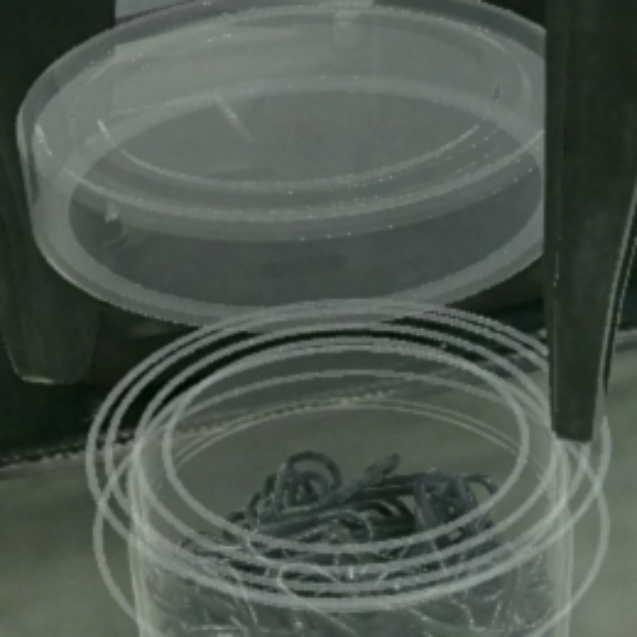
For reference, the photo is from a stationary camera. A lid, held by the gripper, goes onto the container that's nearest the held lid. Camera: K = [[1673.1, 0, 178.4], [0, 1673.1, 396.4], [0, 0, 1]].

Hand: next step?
Shift the lid 3 mm right and 6 mm to the near side. Then slide it straight on.
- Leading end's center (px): (302, 190)
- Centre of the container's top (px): (343, 430)
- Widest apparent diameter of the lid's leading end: 551 px
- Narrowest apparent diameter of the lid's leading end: 254 px
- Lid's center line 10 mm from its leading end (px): (296, 104)
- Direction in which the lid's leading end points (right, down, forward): [0.10, 0.82, 0.56]
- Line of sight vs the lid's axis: 63°
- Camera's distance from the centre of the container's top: 19.2 cm
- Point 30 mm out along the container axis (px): (332, 195)
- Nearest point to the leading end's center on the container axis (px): (333, 213)
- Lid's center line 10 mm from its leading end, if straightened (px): (297, 104)
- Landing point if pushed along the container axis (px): (314, 403)
